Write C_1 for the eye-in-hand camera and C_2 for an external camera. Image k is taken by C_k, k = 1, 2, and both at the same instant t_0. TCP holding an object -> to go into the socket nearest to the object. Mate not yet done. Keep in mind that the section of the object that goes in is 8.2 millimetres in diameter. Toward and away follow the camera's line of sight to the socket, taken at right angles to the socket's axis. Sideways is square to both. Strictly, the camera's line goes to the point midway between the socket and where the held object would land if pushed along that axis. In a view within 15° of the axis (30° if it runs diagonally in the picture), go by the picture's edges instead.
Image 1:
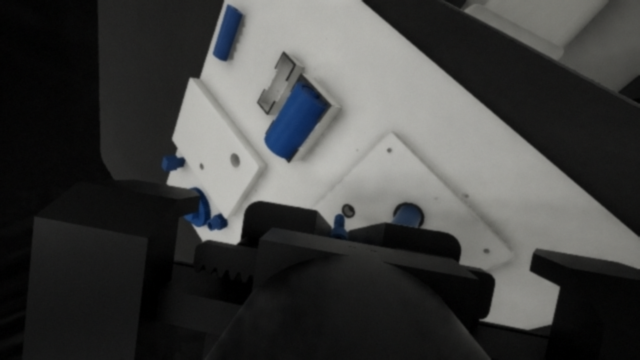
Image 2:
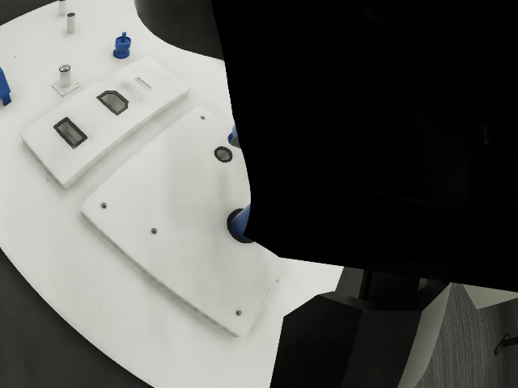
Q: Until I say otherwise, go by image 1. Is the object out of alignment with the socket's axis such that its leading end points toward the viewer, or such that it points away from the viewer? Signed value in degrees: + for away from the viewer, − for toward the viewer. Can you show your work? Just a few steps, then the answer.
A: Leading end at (339, 218)
20 mm back along its center line: (338, 233)
If it were straight, that would be at (327, 227)
The difference has a component of 4.2 px toward the viewer
At about 1.09 px/mm, that's 4.2 / 1.09 = 3.9 mm
Its rear end leans asin(3.9 / 20) = 11° that way, so its leading end points away from the viewer
Answer: 11
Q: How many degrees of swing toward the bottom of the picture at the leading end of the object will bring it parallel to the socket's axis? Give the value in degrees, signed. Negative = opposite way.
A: 24
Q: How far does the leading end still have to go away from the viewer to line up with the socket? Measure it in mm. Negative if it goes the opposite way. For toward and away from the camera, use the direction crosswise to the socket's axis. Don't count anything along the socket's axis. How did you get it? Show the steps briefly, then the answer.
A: Image 1: leading end at (339, 218), socket at (348, 211)
Image 2: leading end at (234, 139), socket at (223, 154)
Let g be the gap along the axis, d the offset away from image 1's camera, and s the offset downward in image 1
s ≈ 0.4 mm
In image 1 it looks 8.9 mm out along the axis: 0.53 g + 0.85 d = 8.9
In image 2 it looks 0.5 mm across the axis (right is positive): -0.98 d - 0.21 s = 0.5
Solving: g = 17.7 mm, d = -0.6 mm
Answer: 0.6
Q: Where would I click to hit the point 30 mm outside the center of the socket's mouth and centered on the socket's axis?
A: (331, 223)
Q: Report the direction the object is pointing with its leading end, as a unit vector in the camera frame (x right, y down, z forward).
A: [0.12, -0.38, 0.92]
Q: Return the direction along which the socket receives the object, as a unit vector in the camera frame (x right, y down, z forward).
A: [0.53, -0.20, 0.82]
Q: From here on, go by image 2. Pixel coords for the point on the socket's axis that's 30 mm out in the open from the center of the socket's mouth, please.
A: (241, 125)
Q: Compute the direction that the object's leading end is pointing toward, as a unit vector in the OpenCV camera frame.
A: [-0.34, 0.00, 0.94]
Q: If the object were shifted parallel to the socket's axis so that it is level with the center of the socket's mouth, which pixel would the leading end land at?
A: (223, 155)
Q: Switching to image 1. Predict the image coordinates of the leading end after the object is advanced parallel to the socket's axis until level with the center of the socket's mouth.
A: (348, 211)
